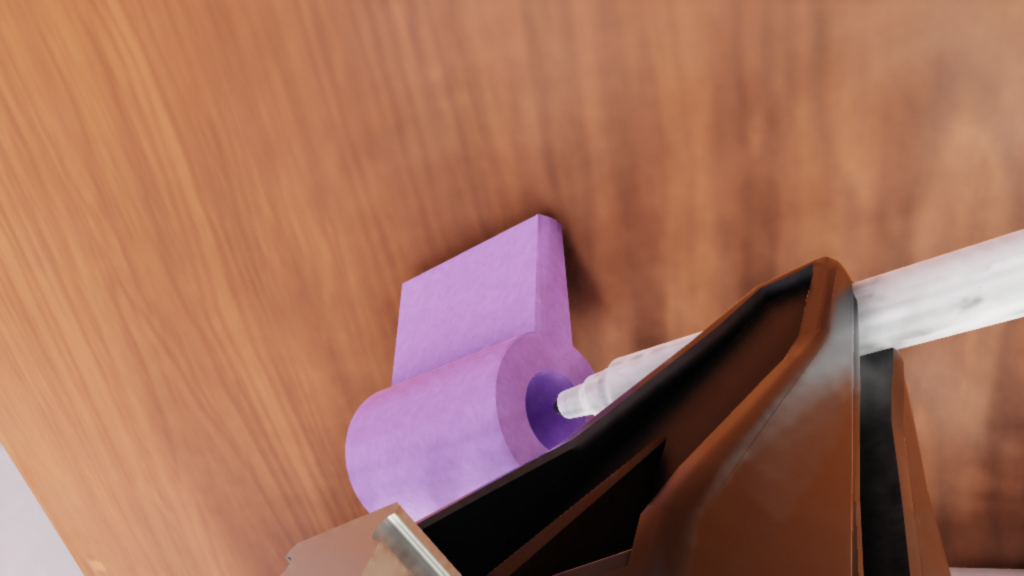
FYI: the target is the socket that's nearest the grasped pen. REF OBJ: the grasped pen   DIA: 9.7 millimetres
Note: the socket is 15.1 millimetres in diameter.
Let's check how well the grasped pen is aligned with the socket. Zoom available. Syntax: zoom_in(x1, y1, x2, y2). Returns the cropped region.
zoom_in(430, 336, 670, 576)
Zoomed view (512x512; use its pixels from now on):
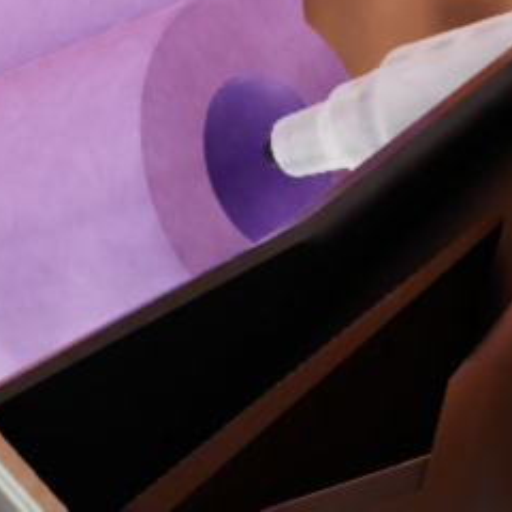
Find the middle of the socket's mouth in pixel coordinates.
[269, 160]
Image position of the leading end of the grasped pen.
[268, 153]
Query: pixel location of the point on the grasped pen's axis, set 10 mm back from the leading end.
[364, 126]
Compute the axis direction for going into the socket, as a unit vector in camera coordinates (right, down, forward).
[-0.69, 0.31, 0.66]
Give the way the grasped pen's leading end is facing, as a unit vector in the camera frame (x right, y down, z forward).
[-0.69, 0.29, 0.66]
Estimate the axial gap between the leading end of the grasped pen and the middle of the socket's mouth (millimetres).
4.7 mm
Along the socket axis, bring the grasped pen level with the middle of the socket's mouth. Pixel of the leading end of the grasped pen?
[227, 166]
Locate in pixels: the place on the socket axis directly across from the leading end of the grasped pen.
[310, 148]
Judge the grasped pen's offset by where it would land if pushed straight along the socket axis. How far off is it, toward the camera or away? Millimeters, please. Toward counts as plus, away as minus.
+5.1 mm
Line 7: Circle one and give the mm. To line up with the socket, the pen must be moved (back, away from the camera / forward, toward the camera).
Back, away from the camera, 5.1 mm
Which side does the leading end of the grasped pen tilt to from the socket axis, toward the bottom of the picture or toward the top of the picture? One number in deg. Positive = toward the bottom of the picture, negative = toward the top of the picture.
-1
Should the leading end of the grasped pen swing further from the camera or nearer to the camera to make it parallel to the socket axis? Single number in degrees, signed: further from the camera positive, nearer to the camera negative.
0
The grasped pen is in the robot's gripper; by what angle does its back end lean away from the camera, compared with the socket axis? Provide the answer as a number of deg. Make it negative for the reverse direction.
0
